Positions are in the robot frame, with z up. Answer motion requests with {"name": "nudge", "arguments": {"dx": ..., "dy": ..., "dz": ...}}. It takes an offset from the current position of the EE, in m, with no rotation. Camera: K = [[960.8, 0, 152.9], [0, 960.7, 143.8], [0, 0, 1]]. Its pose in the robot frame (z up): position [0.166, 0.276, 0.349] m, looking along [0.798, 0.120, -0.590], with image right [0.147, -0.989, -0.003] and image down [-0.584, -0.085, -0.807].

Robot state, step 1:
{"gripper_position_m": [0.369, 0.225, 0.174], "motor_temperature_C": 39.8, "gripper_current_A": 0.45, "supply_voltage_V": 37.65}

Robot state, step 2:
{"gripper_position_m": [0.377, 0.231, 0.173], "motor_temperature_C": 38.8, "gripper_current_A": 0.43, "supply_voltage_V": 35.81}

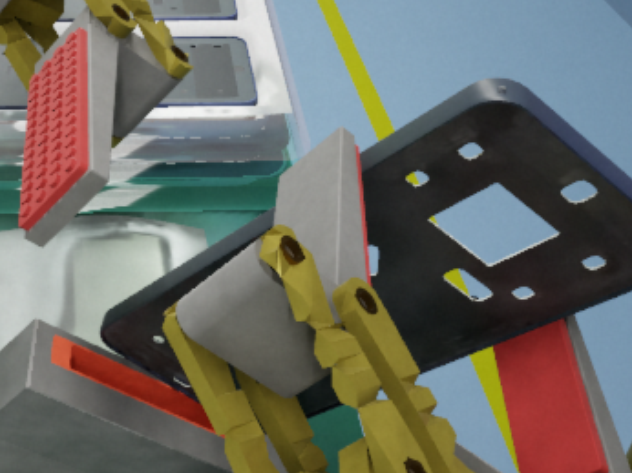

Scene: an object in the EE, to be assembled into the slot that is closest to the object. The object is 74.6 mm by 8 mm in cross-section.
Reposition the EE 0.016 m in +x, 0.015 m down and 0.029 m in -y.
{"name": "nudge", "arguments": {"dx": 0.016, "dy": -0.029, "dz": -0.015}}

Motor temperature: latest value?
38.8 C

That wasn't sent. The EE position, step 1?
[0.369, 0.225, 0.174]

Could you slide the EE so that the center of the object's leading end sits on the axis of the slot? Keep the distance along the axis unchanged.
{"name": "nudge", "arguments": {"dx": -0.002, "dy": 0.000, "dz": 0.000}}
